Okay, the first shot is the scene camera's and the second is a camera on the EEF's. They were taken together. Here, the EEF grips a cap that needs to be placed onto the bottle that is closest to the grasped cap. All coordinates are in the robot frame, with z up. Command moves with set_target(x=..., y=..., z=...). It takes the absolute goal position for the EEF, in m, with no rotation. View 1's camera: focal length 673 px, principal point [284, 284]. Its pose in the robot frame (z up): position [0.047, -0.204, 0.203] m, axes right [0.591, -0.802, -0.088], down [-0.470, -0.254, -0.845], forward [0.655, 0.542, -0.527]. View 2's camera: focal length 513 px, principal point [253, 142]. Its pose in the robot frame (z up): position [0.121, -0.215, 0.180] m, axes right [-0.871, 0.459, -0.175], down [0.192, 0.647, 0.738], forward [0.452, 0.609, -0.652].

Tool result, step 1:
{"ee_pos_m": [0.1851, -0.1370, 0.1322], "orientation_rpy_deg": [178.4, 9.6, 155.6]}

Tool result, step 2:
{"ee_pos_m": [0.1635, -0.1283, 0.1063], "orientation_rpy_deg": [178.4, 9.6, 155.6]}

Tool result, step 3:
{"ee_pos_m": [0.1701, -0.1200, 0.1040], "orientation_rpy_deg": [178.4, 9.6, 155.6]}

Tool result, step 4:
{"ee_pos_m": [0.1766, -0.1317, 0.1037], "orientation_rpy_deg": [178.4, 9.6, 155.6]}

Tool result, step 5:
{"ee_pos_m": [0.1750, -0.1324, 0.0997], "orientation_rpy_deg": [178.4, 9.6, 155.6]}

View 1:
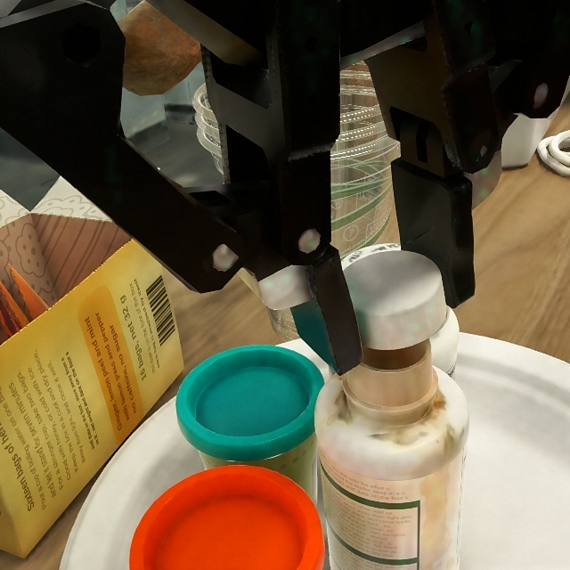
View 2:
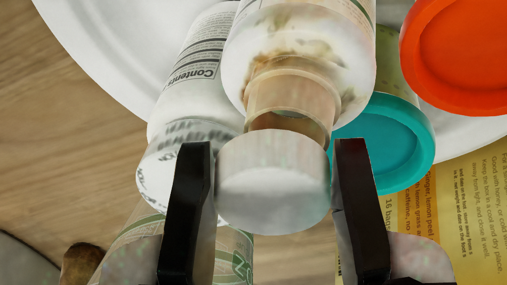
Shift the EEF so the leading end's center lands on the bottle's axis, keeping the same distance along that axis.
set_target(x=0.1722, y=-0.1330, z=0.0997)
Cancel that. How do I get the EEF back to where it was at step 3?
set_target(x=0.1701, y=-0.1200, z=0.1040)
